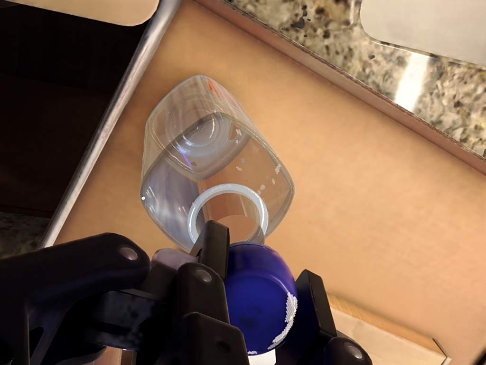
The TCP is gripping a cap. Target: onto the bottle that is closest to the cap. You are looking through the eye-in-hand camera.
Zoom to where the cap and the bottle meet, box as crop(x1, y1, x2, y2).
crop(130, 175, 320, 365)
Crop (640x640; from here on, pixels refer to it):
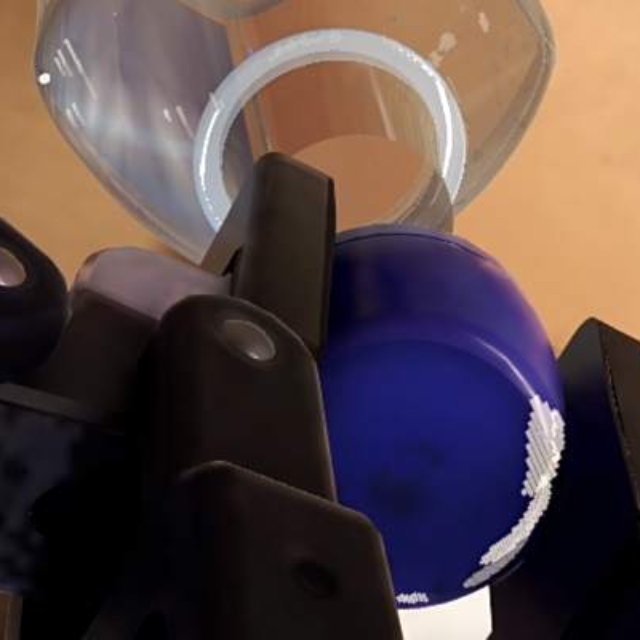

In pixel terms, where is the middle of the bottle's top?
(352, 230)

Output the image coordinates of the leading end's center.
(391, 362)

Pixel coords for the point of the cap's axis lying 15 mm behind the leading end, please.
(399, 435)

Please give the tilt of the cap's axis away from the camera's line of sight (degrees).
25 degrees

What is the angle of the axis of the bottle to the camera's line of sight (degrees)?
29 degrees

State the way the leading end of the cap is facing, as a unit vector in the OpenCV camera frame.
[-0.04, -0.24, 0.97]

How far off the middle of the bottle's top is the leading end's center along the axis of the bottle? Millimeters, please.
26.6 mm

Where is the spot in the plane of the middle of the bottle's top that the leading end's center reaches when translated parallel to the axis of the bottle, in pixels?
(352, 234)

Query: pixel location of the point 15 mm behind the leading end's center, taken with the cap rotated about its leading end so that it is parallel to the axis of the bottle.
(418, 452)

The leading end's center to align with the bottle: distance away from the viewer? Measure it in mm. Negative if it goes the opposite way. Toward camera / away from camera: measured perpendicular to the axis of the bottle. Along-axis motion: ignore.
-0.5

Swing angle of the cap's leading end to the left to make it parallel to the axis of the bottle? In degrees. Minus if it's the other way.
4

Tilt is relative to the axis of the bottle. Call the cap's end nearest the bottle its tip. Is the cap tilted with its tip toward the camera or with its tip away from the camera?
It's tilted 8° with its tip away from the camera.

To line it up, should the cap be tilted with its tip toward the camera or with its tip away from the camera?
Tilt it 8° with its tip toward the camera.
